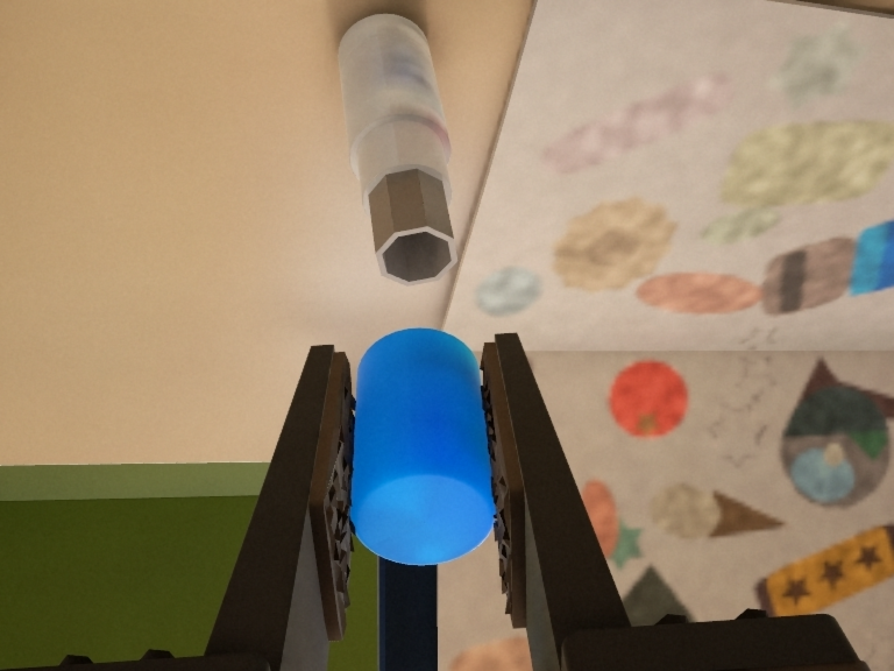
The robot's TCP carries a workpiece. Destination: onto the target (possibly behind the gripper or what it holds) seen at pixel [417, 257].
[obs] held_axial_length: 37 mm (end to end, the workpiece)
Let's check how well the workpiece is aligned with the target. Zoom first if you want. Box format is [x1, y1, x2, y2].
[90, 150, 610, 670]
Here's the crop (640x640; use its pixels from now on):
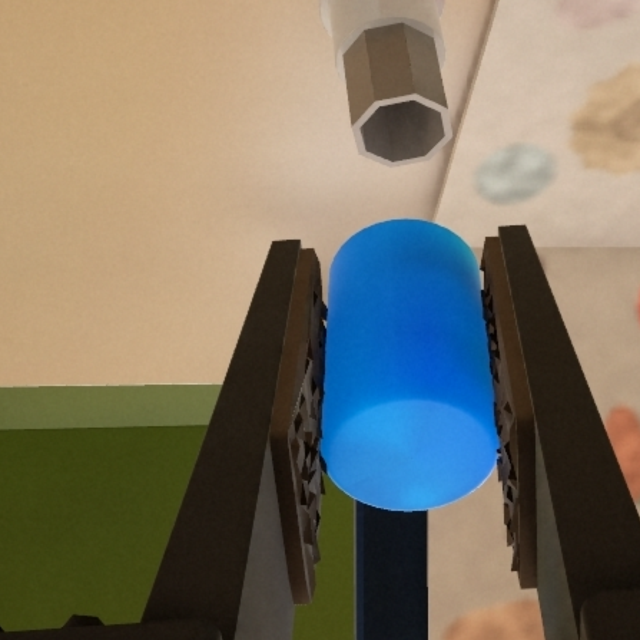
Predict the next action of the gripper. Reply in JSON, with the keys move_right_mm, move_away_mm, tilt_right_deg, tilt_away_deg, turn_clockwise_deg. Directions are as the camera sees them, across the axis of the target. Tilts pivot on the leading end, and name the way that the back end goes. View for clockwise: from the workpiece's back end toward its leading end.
{"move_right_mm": 3.6, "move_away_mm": 3.0, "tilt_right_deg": 4, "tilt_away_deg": 14, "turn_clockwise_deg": 0}
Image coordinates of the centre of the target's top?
x=402, y=132
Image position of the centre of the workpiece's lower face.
x=404, y=278
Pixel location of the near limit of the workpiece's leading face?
x=395, y=217
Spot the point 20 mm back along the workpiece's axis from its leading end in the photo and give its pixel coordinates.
x=407, y=366
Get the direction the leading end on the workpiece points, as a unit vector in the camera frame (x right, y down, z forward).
[-0.05, -0.60, 0.80]
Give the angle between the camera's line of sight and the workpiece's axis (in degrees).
39
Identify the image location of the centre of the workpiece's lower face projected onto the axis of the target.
x=428, y=285
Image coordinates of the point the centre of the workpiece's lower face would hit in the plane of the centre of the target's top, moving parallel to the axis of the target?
x=381, y=123
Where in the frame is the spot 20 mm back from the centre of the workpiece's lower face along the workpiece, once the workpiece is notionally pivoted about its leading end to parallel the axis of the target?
x=420, y=386
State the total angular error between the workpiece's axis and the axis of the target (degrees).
15
